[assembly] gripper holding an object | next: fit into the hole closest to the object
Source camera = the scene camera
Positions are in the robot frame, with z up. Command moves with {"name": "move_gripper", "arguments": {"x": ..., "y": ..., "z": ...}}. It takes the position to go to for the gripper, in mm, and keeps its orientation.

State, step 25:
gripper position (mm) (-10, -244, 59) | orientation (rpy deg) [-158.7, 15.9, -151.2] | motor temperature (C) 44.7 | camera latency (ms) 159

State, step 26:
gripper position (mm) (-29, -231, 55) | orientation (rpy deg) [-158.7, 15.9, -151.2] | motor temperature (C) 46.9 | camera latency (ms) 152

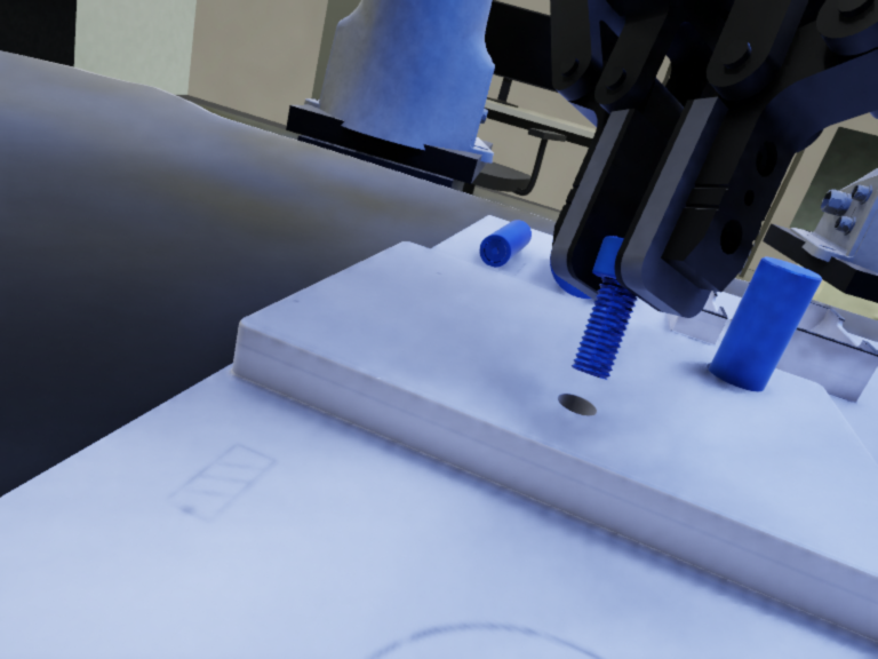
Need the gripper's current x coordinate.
-29 mm
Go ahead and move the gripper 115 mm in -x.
{"name": "move_gripper", "arguments": {"x": -144, "y": -231, "z": 55}}
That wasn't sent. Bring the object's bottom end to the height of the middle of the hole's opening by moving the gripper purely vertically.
{"name": "move_gripper", "arguments": {"x": -29, "y": -231, "z": 45}}
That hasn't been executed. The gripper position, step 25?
(-10, -244, 59)
